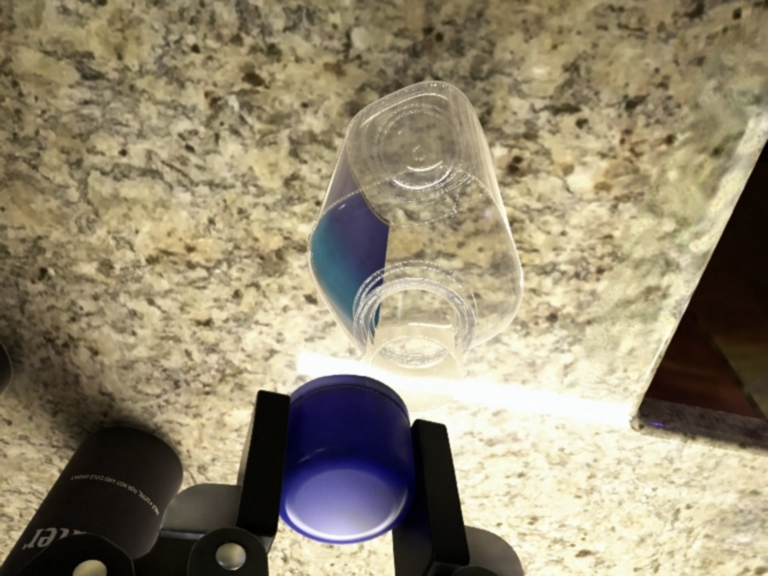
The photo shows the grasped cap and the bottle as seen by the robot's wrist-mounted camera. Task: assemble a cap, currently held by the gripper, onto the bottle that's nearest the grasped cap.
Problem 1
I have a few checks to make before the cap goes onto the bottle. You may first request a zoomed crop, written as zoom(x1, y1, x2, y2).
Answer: zoom(160, 176, 560, 576)
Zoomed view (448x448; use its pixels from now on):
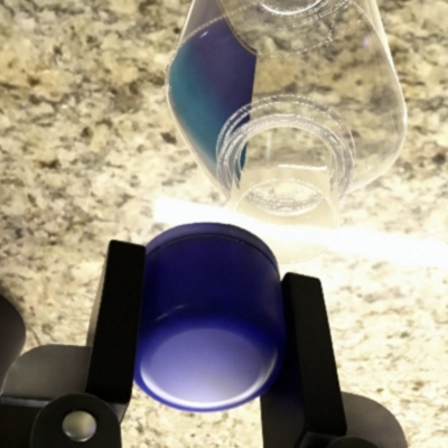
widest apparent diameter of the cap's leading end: 147 px
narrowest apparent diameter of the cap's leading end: 110 px
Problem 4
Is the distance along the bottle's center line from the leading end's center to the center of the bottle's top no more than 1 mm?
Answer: no
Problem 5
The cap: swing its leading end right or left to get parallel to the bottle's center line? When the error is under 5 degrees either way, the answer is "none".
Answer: right
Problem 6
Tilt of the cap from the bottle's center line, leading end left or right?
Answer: left
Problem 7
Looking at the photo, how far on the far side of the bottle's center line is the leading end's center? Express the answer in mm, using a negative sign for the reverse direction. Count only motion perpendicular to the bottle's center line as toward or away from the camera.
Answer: 5.4
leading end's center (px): [206, 277]
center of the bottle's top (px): [283, 221]
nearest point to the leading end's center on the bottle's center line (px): [282, 265]
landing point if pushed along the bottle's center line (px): [213, 233]
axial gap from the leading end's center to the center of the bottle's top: 14.5 mm
